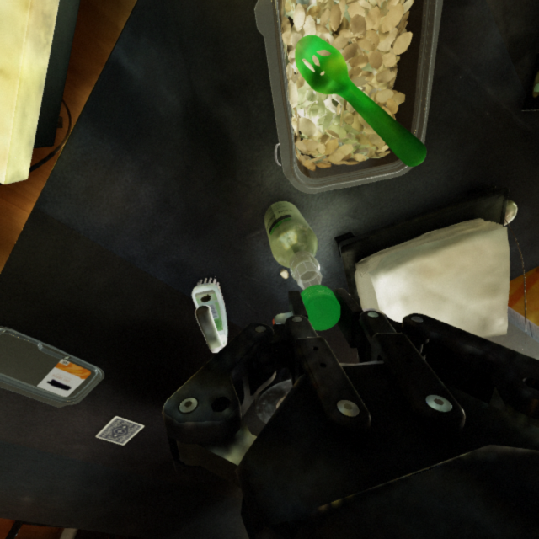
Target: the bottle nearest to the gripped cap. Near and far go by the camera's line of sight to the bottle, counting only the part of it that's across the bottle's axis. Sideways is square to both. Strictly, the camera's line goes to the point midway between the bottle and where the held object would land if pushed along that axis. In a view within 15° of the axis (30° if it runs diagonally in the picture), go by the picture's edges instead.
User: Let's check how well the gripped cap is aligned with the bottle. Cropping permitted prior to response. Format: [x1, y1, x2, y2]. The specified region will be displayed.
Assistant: [260, 240, 360, 340]
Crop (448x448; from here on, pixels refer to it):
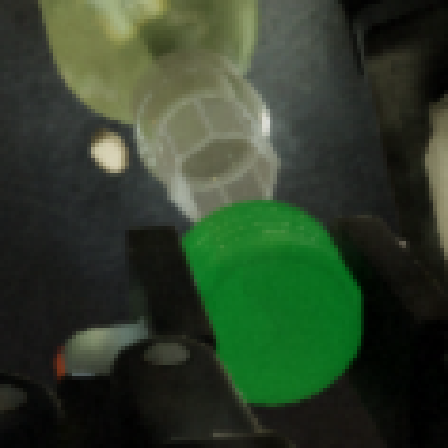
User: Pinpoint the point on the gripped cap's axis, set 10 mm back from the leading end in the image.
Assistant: [264, 303]
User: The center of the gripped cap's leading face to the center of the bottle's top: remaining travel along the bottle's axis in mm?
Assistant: 31.7 mm
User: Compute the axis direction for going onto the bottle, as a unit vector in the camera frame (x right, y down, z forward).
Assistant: [-0.10, -0.48, 0.87]
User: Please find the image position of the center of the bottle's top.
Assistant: [224, 179]
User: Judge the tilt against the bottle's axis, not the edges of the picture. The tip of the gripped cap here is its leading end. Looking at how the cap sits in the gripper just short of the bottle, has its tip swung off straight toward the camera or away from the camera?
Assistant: Its tip has swung 12° away from the camera.
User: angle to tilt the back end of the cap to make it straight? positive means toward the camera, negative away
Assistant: -12°
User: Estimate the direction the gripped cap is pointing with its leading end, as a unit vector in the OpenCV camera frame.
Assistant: [-0.01, -0.31, 0.95]
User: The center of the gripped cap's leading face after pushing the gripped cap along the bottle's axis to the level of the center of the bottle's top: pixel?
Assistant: [204, 166]
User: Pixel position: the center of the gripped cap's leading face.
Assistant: [251, 273]
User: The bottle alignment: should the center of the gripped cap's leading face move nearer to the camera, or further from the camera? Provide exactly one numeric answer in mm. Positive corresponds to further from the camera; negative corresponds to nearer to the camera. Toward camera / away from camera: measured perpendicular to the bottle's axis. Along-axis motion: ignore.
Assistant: 4.3
